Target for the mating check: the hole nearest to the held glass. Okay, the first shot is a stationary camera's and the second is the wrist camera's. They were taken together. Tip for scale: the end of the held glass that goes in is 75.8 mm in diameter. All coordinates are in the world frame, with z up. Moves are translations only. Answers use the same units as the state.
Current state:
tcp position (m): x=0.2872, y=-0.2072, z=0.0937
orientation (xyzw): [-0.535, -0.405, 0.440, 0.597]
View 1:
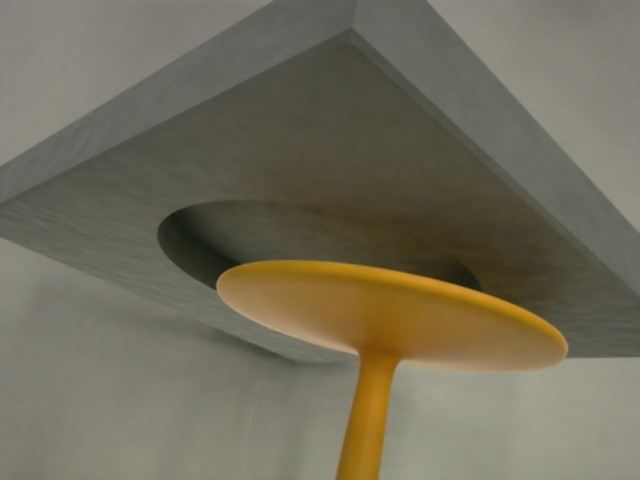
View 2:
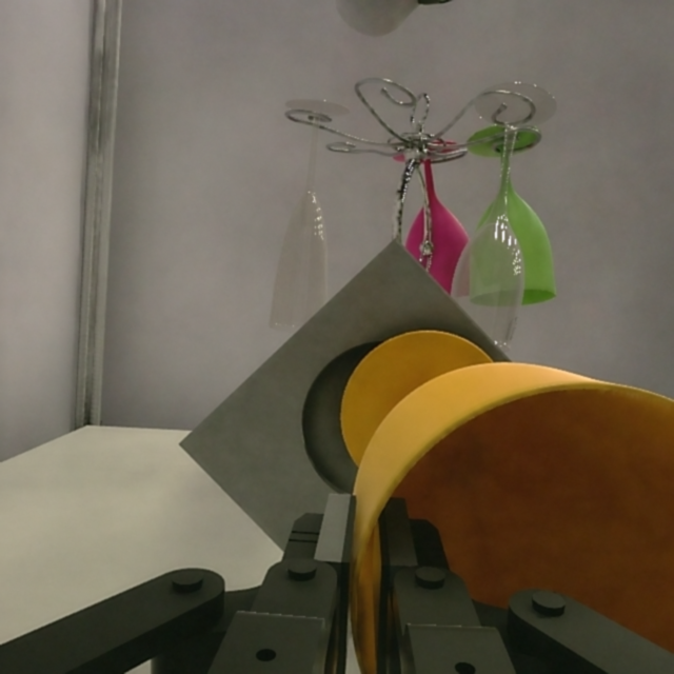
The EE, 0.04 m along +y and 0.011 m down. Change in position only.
x=0.0000, y=0.0400, z=-0.0110
